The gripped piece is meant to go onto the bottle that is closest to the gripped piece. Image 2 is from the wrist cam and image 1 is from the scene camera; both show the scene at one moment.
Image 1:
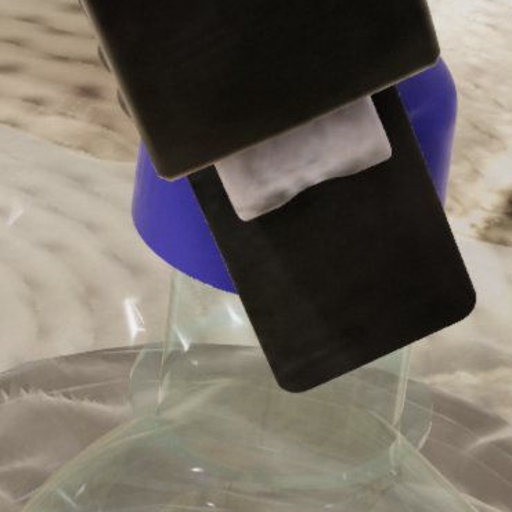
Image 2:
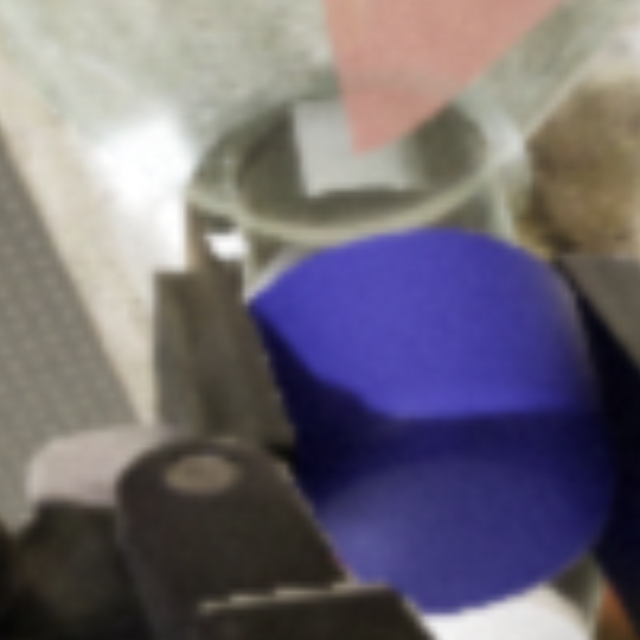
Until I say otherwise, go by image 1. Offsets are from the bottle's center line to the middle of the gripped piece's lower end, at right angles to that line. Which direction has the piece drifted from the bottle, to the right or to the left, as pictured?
It has drifted to the left.

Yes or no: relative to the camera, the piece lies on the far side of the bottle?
No
